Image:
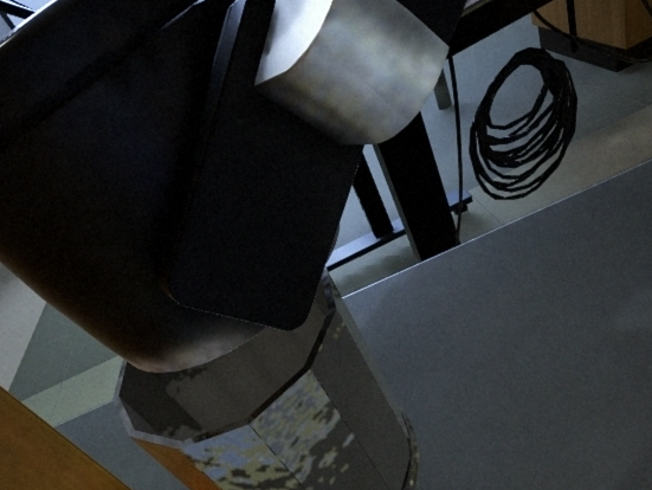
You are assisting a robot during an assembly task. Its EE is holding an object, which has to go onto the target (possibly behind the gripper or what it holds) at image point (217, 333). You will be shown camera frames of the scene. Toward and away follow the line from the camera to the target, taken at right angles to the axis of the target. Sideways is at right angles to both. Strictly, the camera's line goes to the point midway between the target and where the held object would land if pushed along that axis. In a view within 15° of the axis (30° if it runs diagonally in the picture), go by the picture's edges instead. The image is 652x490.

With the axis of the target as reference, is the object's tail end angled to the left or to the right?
left
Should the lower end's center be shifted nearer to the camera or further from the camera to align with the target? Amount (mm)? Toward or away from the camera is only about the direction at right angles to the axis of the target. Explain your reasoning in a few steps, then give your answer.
Lower end at (226, 275), target at (217, 333)
Gap along the axis ≈ 6.2 mm
Pushed straight on, it lands at (241, 296)
Its miss has a component of 15.7 px further from the camera
Scale that way ≈ 2.74 px/mm
Offset = 15.7 / 2.74 = 5.7 mm
Answer: 5.7 mm nearer
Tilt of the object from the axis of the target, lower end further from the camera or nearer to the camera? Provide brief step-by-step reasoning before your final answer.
If it were straight, the object would be seen about 60° from end-on
It's seen about 64° from end-on
Its tail end leans 64 - 60 = 4° further from the camera, so its lower end points nearer to the camera
Answer: nearer
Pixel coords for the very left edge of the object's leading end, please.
(126, 353)
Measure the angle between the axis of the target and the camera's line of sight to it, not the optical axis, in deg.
55
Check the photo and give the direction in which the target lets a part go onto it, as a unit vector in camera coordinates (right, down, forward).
[0.46, 0.69, 0.56]
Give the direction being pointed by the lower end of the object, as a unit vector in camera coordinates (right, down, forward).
[0.53, 0.70, 0.49]
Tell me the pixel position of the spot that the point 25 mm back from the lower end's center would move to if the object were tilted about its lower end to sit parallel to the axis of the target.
(156, 173)
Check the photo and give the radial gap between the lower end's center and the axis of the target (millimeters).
10.1
